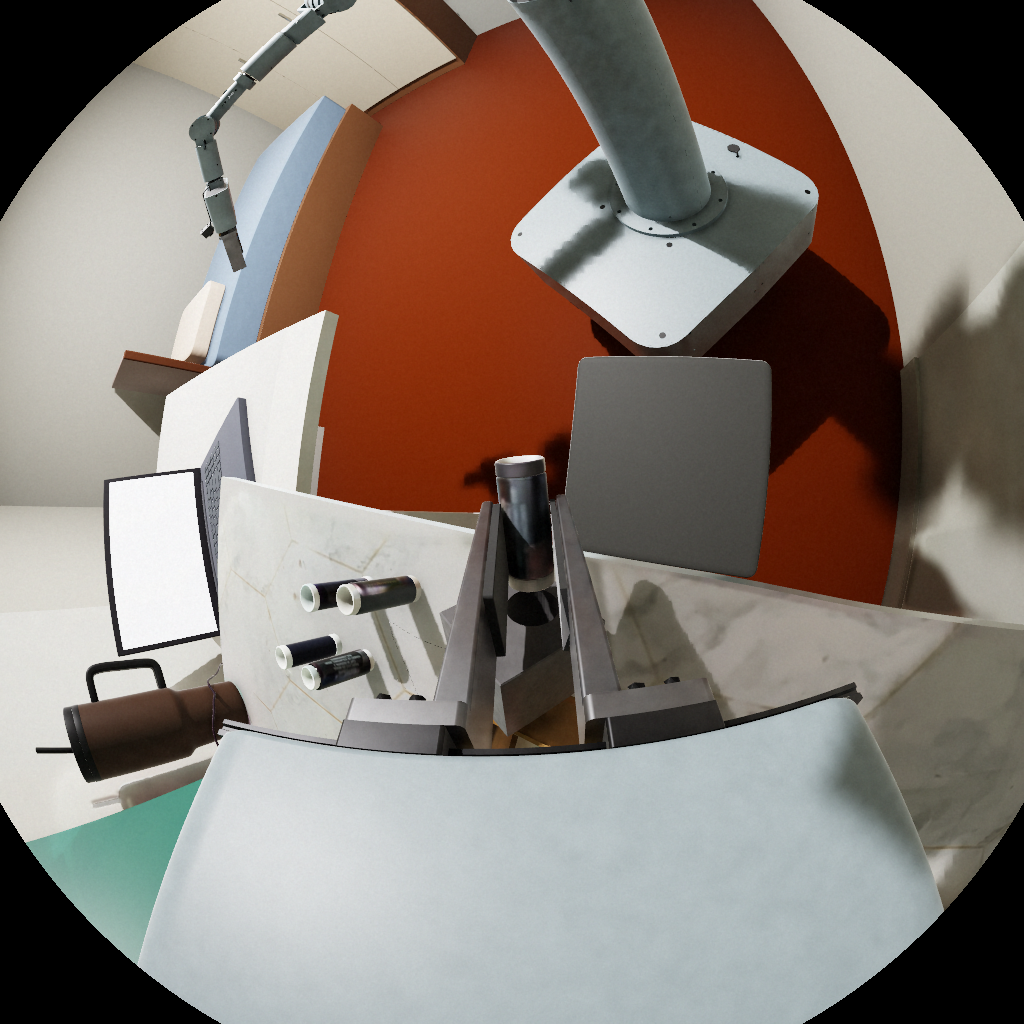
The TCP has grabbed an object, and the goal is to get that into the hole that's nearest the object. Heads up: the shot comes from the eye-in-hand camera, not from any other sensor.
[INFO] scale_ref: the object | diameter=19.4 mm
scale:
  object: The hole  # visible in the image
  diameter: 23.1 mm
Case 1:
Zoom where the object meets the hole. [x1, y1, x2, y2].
[410, 410, 690, 690]
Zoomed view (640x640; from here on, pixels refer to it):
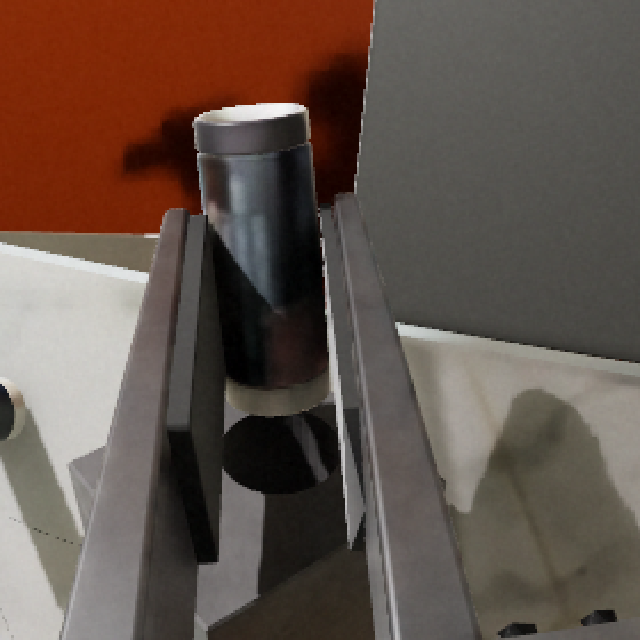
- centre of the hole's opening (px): (279, 449)
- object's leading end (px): (278, 393)
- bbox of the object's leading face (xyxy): [226, 371, 331, 417]
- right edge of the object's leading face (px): (331, 388)
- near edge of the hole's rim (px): (281, 494)
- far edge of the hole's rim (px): (278, 408)
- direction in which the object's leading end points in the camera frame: [0.11, 0.96, 0.27]
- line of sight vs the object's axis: 64°
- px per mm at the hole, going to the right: 5.3
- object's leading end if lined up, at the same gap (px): (278, 403)
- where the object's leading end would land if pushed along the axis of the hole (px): (280, 439)
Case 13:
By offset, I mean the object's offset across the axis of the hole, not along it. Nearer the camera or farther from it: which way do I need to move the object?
Nearer the camera.
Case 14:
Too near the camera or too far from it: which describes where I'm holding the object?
Too far from it.
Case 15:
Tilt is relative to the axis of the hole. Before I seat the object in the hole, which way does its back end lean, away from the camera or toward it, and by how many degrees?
Away from the camera, by 16 degrees.
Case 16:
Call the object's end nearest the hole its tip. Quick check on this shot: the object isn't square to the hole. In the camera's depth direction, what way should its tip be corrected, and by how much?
Away from the camera, 16°
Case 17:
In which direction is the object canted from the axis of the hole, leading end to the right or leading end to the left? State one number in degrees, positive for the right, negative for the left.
+3
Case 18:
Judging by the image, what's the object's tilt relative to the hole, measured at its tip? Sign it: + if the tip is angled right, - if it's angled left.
3°
